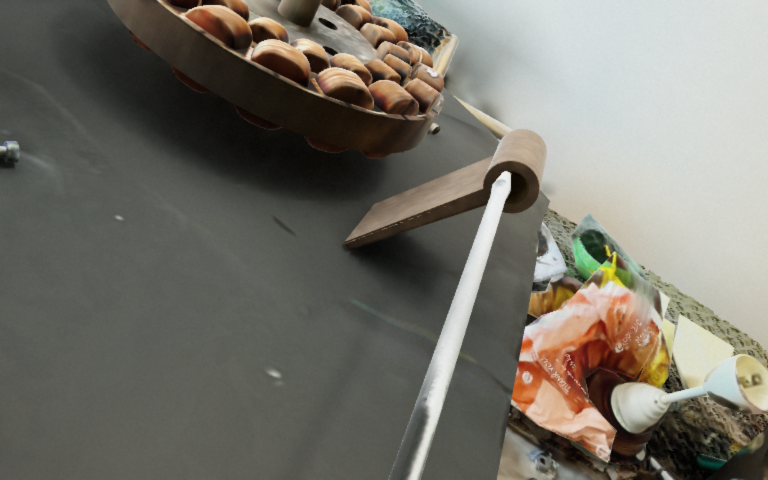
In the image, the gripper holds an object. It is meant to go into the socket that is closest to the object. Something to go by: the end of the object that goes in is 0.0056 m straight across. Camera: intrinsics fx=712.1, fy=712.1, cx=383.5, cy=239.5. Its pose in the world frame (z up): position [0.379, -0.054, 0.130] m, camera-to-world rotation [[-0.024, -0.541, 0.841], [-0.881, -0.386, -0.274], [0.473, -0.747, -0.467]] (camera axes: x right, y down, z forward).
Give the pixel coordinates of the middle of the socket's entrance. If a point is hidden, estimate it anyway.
(510, 187)
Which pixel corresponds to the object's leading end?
(506, 175)
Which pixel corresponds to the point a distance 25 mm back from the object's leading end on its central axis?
(496, 205)
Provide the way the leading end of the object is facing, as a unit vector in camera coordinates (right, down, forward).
[0.26, -0.41, 0.88]
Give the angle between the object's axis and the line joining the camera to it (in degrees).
20
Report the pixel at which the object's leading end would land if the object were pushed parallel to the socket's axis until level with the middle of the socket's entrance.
(508, 168)
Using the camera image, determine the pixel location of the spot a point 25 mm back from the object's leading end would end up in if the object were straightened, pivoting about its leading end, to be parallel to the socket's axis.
(496, 203)
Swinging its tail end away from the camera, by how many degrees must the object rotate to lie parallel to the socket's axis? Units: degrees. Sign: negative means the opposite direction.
-1
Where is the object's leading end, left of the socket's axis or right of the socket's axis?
left
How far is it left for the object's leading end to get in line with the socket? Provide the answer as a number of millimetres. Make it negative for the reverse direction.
-2.7
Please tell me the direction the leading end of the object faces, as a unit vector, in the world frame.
[0.95, -0.31, 0.02]
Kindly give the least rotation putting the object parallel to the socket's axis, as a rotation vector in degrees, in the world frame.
[0, 1, -1]
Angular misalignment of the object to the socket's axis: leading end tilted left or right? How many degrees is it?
0°
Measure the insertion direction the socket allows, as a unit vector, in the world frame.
[0.95, -0.32, 0.00]
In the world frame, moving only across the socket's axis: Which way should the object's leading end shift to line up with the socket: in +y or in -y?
-y
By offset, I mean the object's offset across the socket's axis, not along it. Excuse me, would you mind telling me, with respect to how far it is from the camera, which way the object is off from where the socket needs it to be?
Too near the camera
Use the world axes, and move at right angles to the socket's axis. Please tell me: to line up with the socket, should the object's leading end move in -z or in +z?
-z
